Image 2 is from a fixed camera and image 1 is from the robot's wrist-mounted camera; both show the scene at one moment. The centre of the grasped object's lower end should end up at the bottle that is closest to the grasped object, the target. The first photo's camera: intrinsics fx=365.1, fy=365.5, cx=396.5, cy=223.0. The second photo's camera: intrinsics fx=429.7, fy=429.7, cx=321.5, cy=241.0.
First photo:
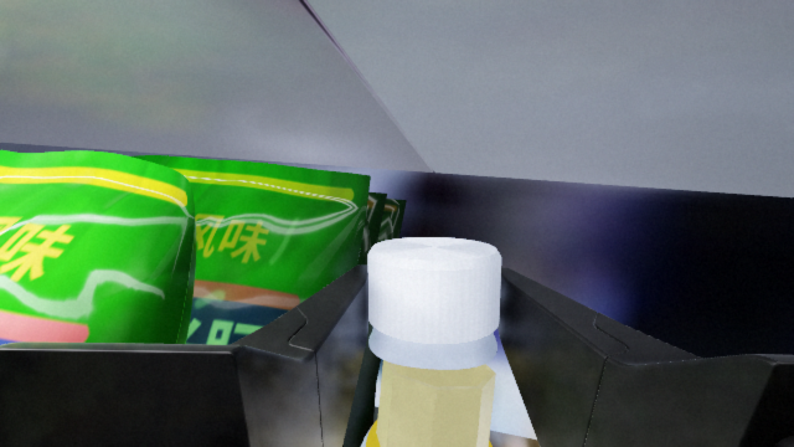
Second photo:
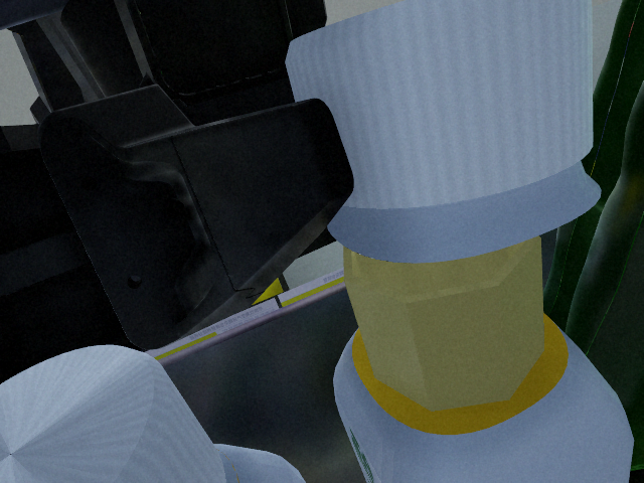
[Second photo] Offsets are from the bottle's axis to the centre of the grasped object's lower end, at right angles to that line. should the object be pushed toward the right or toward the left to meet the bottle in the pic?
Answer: toward the left
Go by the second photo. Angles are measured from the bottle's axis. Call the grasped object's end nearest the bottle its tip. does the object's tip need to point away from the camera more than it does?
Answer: yes
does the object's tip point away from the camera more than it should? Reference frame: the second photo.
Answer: no
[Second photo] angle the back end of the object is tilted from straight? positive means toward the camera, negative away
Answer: -8°
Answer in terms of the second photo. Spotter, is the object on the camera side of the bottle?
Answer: Yes
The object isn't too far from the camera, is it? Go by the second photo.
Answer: No, it isn't.
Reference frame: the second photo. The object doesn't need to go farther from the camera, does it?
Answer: Yes, it does.
